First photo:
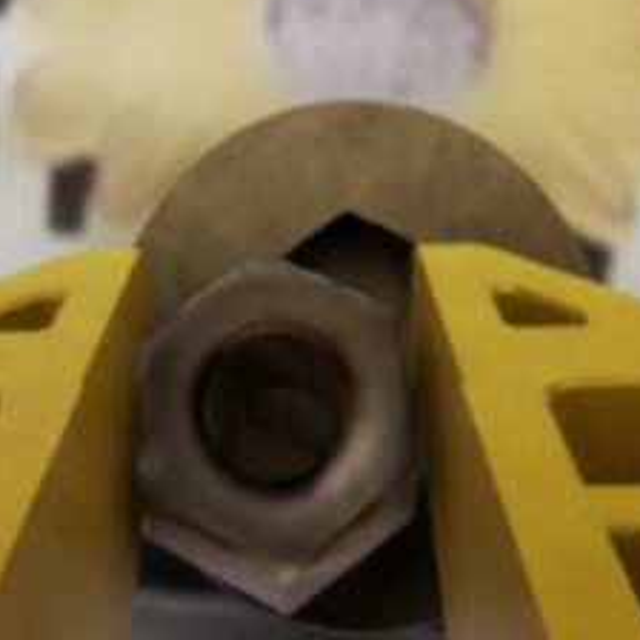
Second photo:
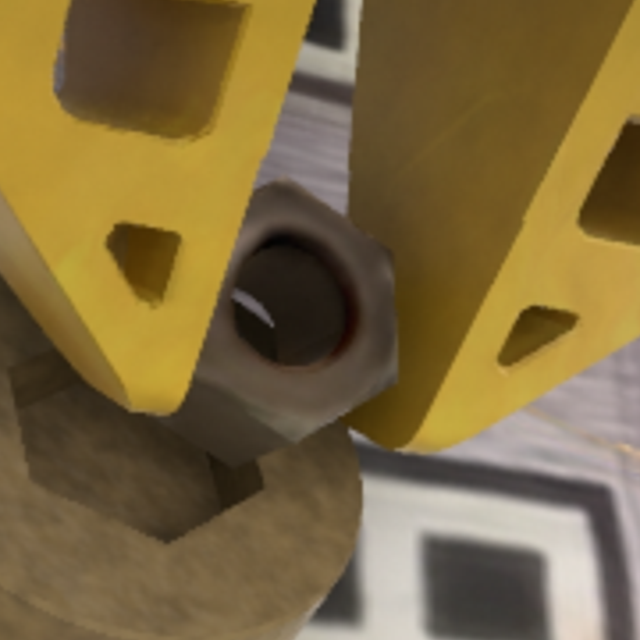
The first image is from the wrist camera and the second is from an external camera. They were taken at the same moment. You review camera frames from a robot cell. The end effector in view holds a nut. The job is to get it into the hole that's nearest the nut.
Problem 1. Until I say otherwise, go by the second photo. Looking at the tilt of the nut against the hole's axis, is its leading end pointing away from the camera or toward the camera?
away
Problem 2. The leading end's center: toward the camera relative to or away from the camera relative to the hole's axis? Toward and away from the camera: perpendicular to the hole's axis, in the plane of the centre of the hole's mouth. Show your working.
Leading end at [224, 342], hole at [138, 429]
Gap along the axis ≈ 5.1 mm
Pushed straight in, it lands at [202, 381]
Its miss has a component of 72.3 px away from the camera
Scale that way ≈ 8.71 px/mm
Offset = 72.3 / 8.71 = 8.3 mm
Answer: away
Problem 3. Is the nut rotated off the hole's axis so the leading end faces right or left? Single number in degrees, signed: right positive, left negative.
-14
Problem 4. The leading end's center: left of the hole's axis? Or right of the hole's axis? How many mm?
2.6 mm right
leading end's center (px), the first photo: [278, 453]
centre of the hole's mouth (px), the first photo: [358, 356]
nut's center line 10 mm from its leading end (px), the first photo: [275, 413]
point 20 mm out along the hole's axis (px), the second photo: [230, 261]
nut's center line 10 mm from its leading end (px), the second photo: [278, 312]
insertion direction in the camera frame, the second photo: [-0.46, 0.60, 0.66]
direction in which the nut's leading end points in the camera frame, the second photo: [-0.53, 0.17, 0.83]
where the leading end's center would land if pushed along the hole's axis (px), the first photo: [278, 437]
